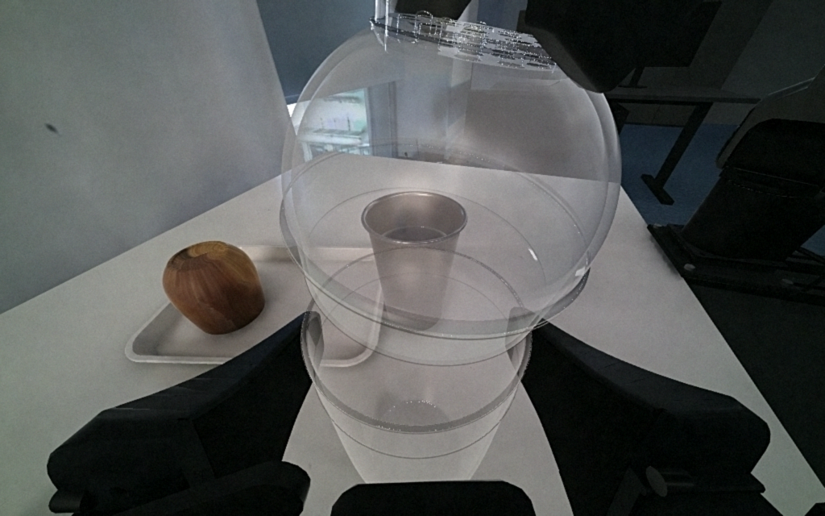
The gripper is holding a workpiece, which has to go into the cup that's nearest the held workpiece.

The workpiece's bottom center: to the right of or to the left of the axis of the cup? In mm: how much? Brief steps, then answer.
Bottom at (427, 250), cup at (415, 309)
Gap along the axis ≈ 25.3 mm
Pushed straight in, it lands at (425, 300)
Its miss has a component of 10.1 px to the right
Scale that way ≈ 2.5 px/mm
Offset = 10.1 / 2.5 = 4.0 mm
Final answer: Right, 4.0 mm
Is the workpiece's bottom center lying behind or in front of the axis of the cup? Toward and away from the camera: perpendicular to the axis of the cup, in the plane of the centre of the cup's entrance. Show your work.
Bottom at (427, 250), cup at (415, 309)
Gap along the axis ≈ 25.3 mm
Pushed straight in, it lands at (425, 300)
Its miss has a component of 9.0 px away from the viewer
Scale that way ≈ 1.88 px/mm
Offset = 9.0 / 1.88 = 4.8 mm
Final answer: Behind
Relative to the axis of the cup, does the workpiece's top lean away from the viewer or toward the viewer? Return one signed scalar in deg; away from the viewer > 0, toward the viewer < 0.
-7
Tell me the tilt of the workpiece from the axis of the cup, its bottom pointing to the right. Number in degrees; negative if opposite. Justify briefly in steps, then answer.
Bottom at (427, 250)
50 mm back along its center line: (465, 83)
If it were straight, that would be at (433, 76)
The difference has a component of 30.6 px to the right
At about 4.47 px/mm, that's 30.6 / 4.47 = 6.8 mm
Its top leans asin(6.8 / 50) = 8° that way, so its bottom points to the left
Final answer: -8
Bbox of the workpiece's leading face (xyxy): [303, 188, 545, 366]
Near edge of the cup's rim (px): (411, 426)
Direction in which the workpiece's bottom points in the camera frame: [-0.13, 0.70, 0.70]
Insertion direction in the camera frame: [0.01, 0.79, 0.61]
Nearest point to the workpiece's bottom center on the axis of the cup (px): (415, 258)
